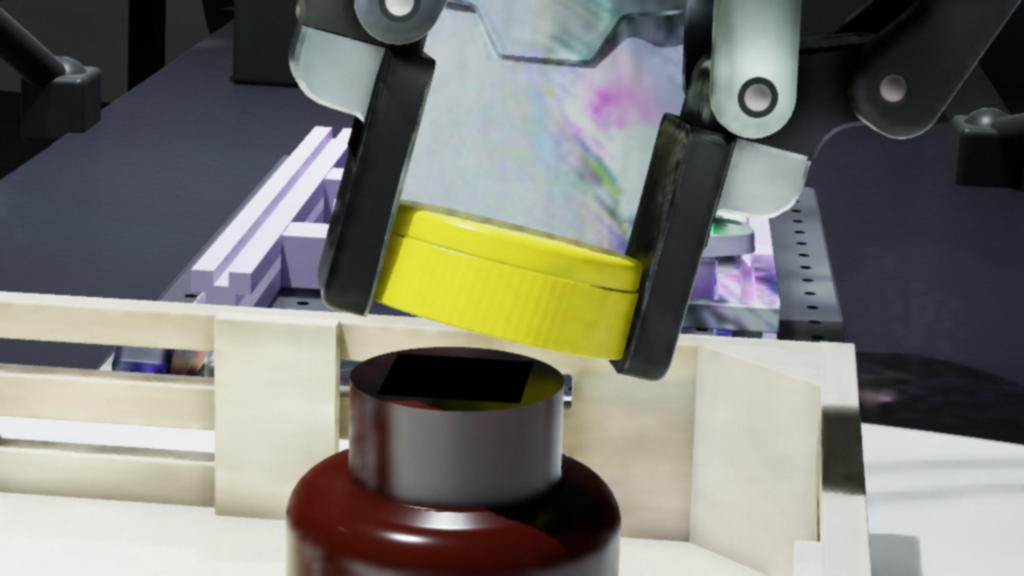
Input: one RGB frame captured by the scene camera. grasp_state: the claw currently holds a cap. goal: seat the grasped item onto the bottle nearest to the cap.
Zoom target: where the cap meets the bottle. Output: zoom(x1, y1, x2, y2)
zoom(160, 6, 730, 576)
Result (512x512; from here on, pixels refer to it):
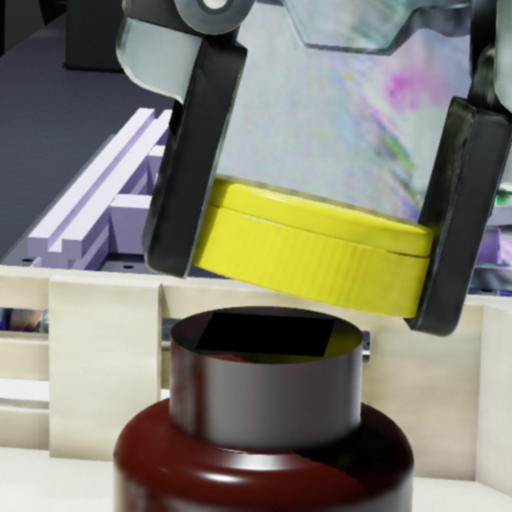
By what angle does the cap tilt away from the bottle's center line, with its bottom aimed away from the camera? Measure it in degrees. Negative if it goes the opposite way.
-11
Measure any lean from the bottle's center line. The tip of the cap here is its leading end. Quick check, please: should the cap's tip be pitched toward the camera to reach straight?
No
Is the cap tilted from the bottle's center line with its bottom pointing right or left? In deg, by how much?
Left, 13°
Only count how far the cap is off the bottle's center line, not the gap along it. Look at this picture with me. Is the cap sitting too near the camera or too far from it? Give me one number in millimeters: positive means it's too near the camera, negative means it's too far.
+2 mm
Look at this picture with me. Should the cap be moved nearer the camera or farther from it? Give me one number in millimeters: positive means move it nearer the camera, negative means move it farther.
-2 mm
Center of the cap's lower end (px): (298, 286)
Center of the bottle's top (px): (266, 333)
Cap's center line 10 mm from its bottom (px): (313, 227)
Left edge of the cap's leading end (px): (179, 256)
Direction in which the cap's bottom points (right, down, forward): [-0.25, 0.97, 0.07]
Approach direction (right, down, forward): [-0.03, 0.96, 0.26]
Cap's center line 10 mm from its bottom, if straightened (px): (299, 227)
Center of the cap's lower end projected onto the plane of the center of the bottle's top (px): (296, 338)
